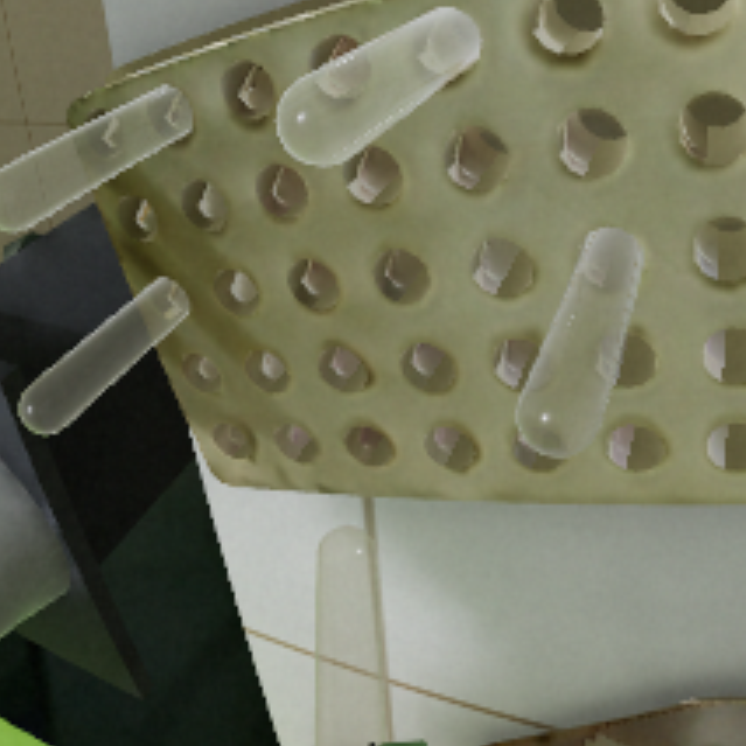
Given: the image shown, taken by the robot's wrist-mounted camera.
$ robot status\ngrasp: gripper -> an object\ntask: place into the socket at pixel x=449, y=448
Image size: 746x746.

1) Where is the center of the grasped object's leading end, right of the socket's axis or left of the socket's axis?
left

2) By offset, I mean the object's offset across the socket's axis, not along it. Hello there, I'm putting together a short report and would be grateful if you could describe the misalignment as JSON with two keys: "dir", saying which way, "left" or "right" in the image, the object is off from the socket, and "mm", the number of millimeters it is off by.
{"dir": "left", "mm": 9.9}

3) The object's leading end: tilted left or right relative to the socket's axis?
left

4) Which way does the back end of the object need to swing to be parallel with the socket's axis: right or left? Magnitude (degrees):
25° left

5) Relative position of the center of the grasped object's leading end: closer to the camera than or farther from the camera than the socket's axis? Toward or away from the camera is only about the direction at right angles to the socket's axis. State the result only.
closer

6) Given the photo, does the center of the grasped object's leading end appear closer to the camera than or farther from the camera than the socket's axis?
closer
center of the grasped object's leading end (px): (346, 531)
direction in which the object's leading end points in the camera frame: [-0.03, -0.60, 0.80]
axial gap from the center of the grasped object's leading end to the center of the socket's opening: 35.6 mm
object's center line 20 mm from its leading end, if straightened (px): (298, 608)
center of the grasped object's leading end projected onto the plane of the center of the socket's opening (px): (413, 421)
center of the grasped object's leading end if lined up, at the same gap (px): (387, 562)
